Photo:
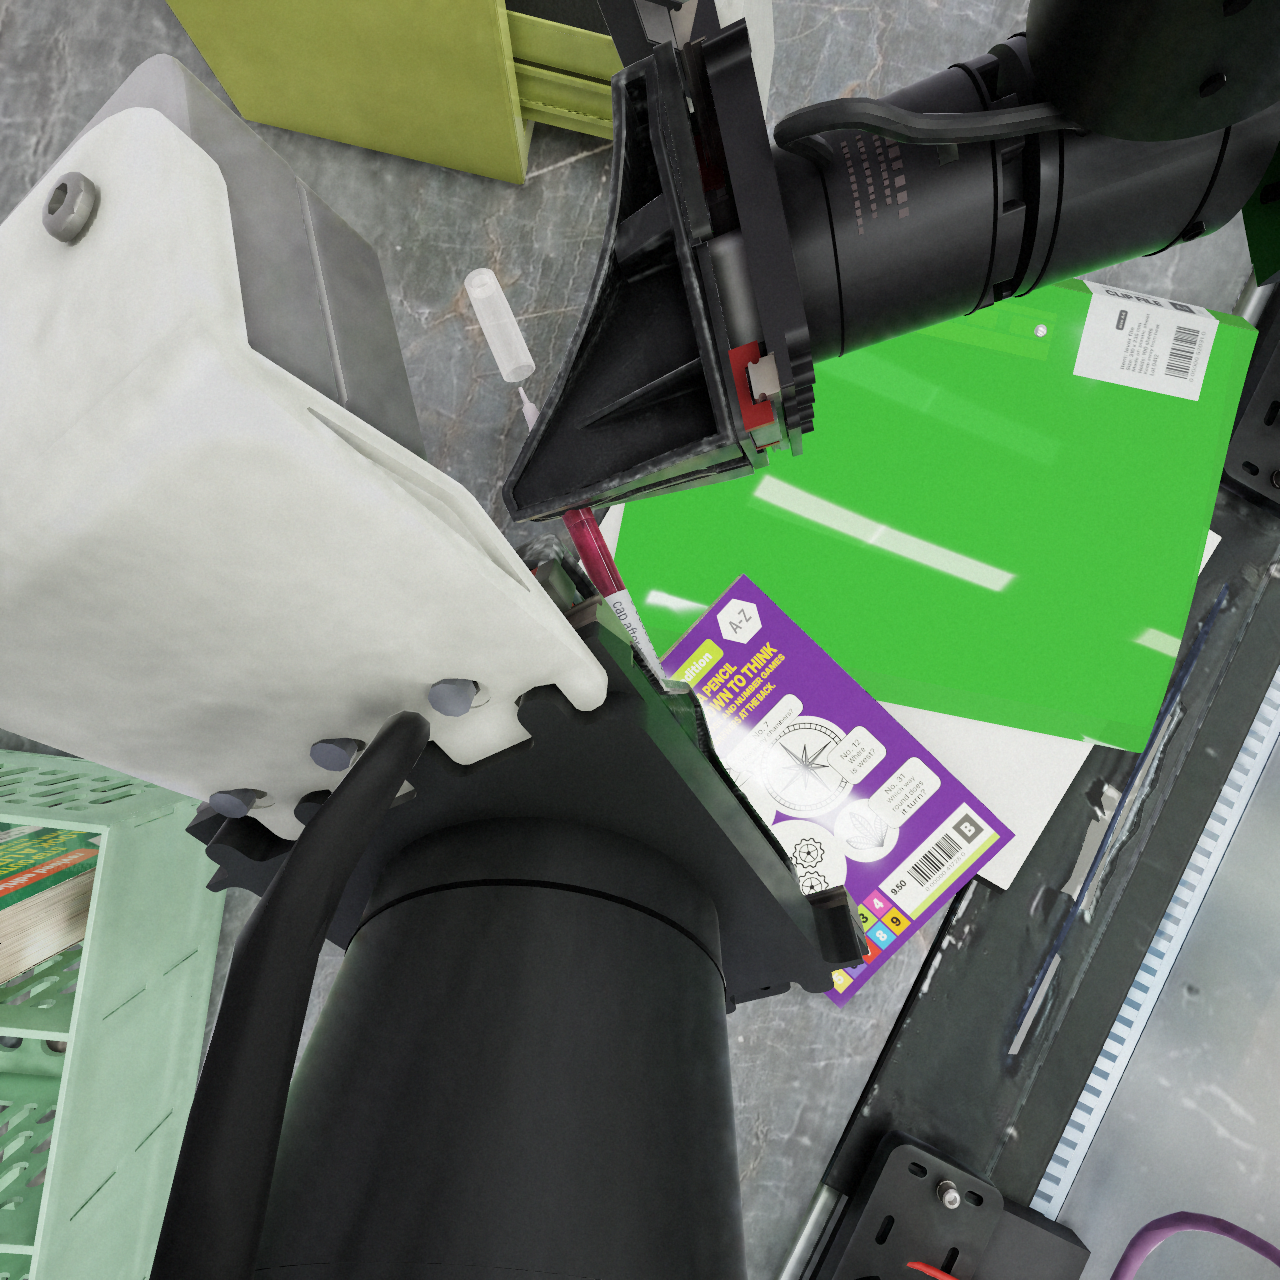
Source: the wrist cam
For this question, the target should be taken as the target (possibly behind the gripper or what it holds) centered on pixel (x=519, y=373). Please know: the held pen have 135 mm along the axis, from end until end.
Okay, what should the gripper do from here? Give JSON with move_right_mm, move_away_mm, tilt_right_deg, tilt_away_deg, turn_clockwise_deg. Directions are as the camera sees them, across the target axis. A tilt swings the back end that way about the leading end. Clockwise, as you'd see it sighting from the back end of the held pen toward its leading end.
{"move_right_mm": 1.9, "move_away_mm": -1.0, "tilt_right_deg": -1, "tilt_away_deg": 1, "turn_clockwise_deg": 0}
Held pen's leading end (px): [519, 388]
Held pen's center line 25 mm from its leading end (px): [550, 455]
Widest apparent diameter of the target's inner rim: 30 px
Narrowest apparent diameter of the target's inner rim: 14 px
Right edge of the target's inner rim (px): [533, 367]
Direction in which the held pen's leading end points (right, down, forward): [-0.41, -0.91, 0.02]
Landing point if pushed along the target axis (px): [515, 376]
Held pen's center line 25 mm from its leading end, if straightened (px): [549, 456]
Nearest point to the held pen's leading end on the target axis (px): [524, 384]
